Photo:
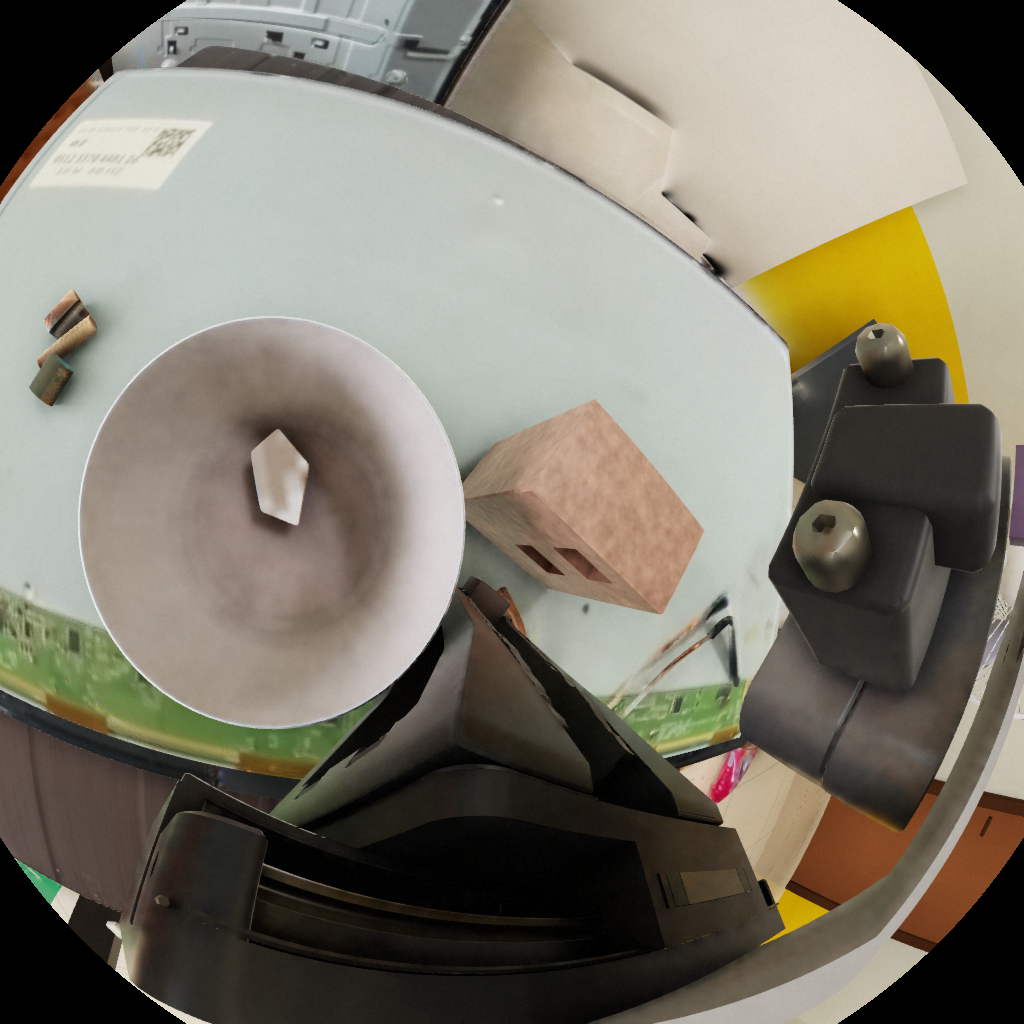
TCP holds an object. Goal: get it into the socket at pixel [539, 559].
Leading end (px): (491, 588)
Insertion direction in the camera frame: [0.56, -0.77, 0.30]
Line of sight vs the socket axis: 76°
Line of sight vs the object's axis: 87°
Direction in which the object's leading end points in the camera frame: [0.59, -0.77, 0.23]
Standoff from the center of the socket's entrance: 1.63 cm
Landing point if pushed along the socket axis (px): (522, 544)
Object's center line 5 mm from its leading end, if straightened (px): (481, 602)
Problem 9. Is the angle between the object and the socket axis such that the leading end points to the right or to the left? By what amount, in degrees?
2° right
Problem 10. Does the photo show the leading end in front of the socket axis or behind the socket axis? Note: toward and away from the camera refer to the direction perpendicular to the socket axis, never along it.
In front
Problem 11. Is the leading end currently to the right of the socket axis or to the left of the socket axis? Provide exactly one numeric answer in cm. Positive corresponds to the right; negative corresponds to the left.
-0.70
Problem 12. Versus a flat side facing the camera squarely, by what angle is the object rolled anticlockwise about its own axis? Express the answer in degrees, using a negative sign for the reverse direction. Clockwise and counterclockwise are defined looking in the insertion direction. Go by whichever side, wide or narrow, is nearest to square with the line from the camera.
-26
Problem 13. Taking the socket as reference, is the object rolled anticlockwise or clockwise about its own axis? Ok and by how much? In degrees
3° clockwise
